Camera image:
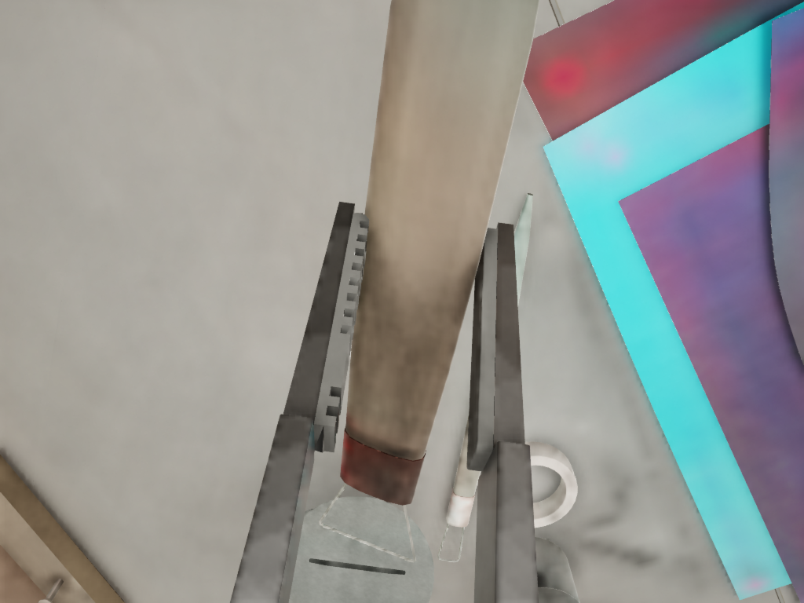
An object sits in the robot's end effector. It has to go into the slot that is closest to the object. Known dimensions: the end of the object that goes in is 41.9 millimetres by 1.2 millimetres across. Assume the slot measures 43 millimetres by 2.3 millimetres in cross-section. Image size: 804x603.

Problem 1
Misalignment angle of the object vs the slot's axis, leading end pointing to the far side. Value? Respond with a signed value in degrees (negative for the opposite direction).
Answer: +0.5
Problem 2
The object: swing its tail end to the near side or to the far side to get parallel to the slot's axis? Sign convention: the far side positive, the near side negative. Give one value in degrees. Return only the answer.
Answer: +0.5
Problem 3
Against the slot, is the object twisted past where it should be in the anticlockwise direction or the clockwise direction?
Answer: clockwise
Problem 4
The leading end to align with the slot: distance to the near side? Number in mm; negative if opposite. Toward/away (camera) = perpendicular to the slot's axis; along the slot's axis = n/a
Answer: -4
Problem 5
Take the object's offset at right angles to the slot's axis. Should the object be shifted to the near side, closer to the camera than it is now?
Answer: No
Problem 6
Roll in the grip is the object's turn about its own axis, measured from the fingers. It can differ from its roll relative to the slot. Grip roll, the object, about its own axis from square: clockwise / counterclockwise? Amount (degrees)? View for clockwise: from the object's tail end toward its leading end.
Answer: clockwise, 14.9°
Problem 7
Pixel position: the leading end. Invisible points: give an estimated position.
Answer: (366,543)
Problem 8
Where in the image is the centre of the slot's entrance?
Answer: (357,567)
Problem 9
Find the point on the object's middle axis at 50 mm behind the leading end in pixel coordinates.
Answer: (377,482)
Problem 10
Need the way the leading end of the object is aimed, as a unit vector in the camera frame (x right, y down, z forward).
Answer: [-0.12, 0.68, 0.72]
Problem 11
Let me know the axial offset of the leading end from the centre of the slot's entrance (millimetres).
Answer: 34 mm
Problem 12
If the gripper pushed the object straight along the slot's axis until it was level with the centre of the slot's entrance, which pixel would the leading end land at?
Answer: (359,577)
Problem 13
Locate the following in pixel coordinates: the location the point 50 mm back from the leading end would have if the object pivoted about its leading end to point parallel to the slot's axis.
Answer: (378,481)
